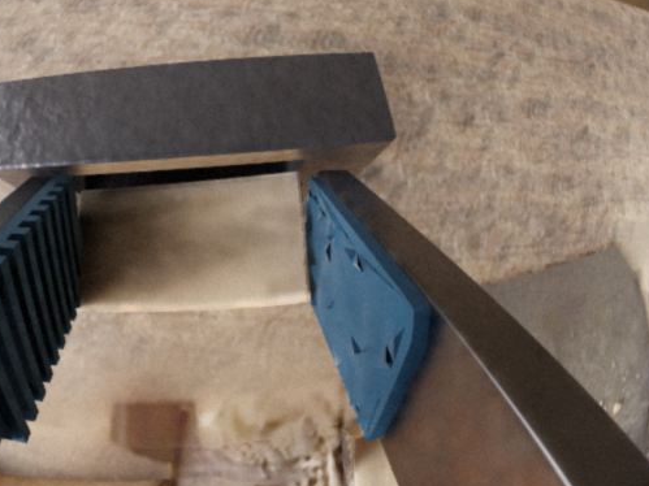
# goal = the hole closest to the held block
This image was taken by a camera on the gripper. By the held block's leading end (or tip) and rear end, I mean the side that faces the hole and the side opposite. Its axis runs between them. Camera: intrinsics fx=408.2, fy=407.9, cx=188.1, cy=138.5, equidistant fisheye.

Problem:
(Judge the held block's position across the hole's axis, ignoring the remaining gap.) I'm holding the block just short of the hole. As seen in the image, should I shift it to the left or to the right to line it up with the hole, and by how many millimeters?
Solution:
To the left, 2 mm
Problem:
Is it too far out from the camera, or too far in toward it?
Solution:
Too far out from the camera, 3 mm.
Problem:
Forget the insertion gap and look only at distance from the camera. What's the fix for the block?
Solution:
Move it toward the camera.
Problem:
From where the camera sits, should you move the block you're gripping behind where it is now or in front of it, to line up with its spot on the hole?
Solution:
In front
